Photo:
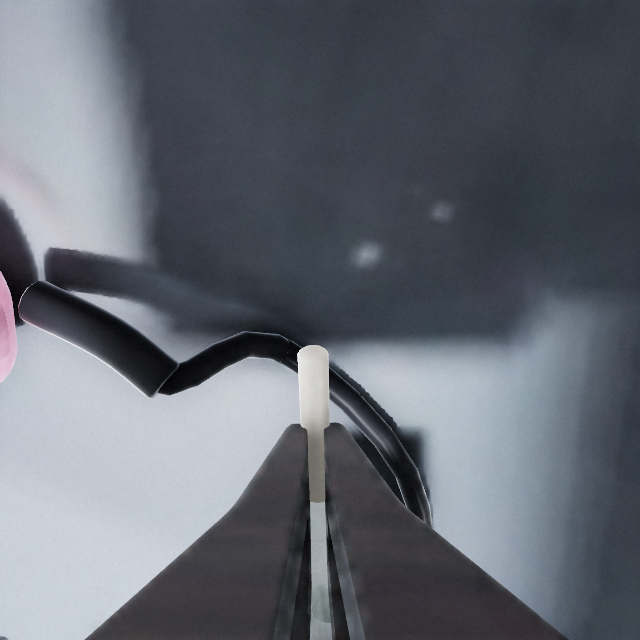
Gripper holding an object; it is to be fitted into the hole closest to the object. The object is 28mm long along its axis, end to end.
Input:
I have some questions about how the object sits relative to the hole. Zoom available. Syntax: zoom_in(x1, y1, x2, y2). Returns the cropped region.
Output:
zoom_in(130, 280, 490, 640)
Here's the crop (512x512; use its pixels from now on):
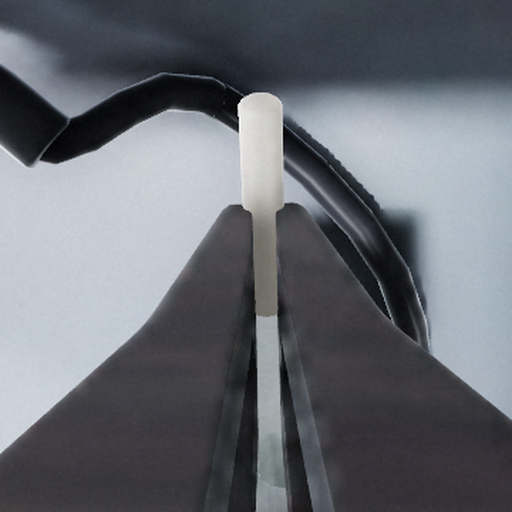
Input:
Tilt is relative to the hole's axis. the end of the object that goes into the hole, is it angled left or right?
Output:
left
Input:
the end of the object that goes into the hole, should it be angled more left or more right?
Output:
right
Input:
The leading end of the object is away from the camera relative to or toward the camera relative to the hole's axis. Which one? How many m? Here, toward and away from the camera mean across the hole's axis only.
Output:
0.0003 m toward
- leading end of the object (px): (266, 306)
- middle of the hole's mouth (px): (287, 457)
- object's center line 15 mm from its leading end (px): (263, 202)
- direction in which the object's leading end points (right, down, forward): [0.02, 0.88, 0.47]
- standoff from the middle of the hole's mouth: 0.0262 m
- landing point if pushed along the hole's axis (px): (282, 459)
